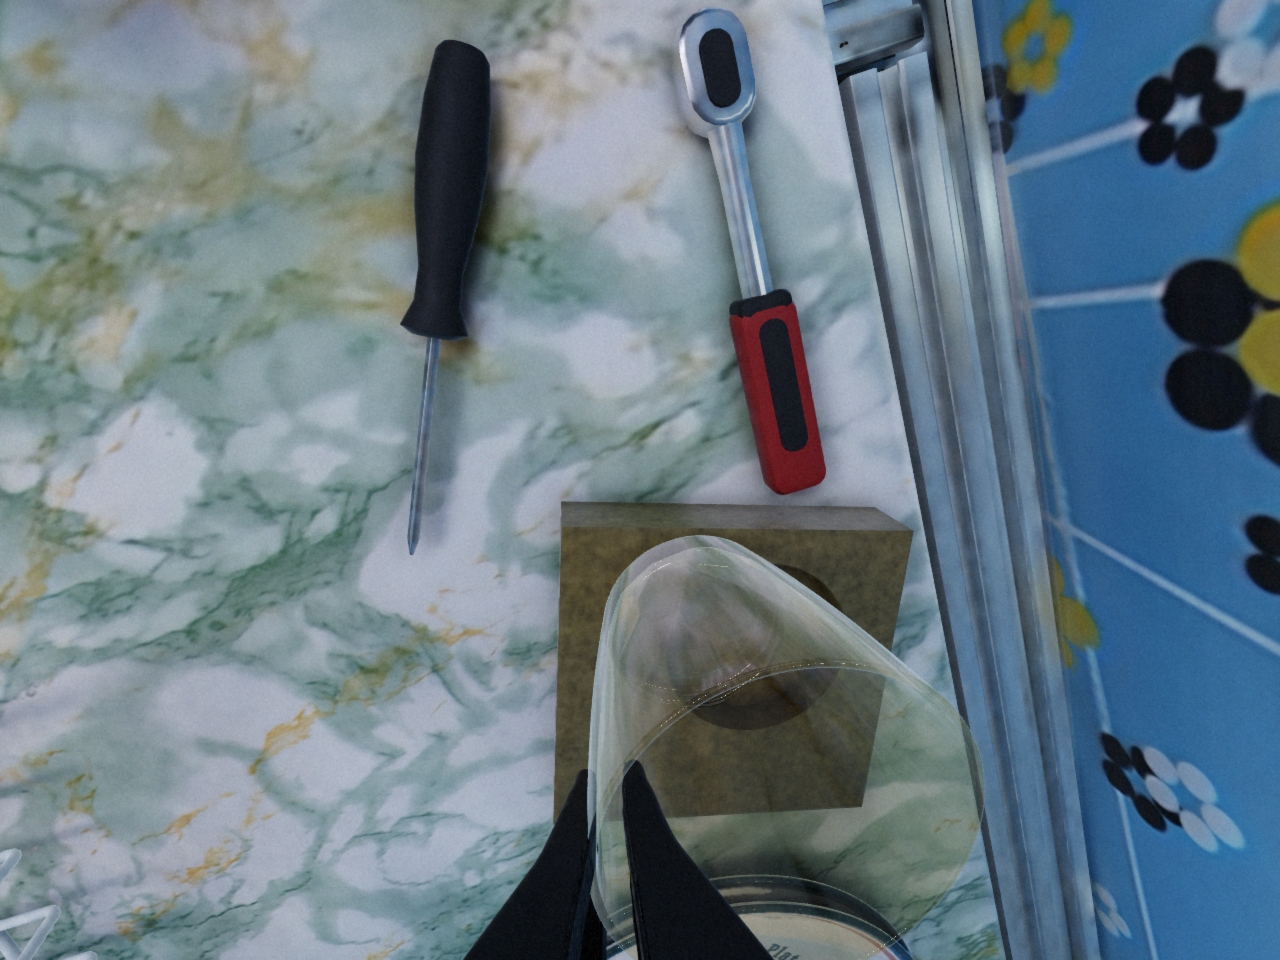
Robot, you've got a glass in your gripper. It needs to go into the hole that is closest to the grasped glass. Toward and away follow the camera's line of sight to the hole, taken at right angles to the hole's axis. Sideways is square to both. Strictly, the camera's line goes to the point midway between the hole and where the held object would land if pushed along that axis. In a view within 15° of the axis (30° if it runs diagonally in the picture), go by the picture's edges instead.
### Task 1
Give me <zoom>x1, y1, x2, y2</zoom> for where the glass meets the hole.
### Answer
<zoom>400, 340, 950, 890</zoom>
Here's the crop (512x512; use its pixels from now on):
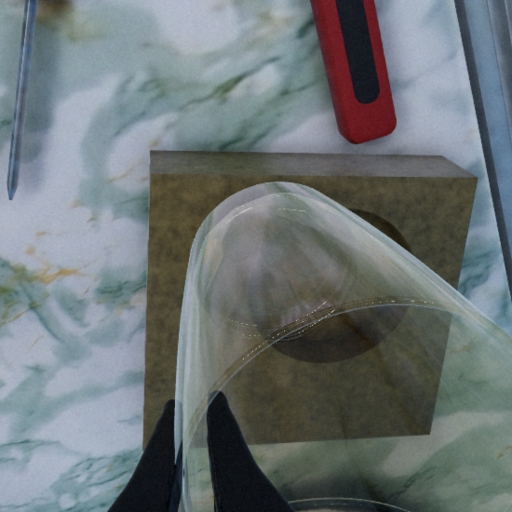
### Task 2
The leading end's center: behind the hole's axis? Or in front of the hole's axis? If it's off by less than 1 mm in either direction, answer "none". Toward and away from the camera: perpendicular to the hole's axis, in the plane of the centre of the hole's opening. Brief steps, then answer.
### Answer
Leading end at x=271, y=257, hole at x=333, y=288
Gap along the axis ≈ 0.7 mm
Pushed straight in, it lands at x=271, y=256
Its miss has a component of 57.5 px toward the viewer
Scale that way ≈ 2.31 px/mm
Offset = 57.5 / 2.31 = 24.9 mm
Answer: In front
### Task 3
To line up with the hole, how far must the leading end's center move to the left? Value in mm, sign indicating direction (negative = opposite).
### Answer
-15.0
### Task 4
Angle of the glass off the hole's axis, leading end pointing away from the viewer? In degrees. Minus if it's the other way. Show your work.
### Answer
If it were straight, the glass would be seen about 31° from end-on
It's seen about 32° from end-on
Its tail end leans 32 - 31 = 1° away from the viewer, so its leading end points toward the viewer
Answer: -1
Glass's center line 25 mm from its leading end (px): x=288, y=294
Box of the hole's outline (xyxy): [248, 208, 415, 363]
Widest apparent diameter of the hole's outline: 173 px
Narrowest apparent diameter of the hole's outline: 148 px
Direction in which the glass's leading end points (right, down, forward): [-0.14, -0.28, 0.95]
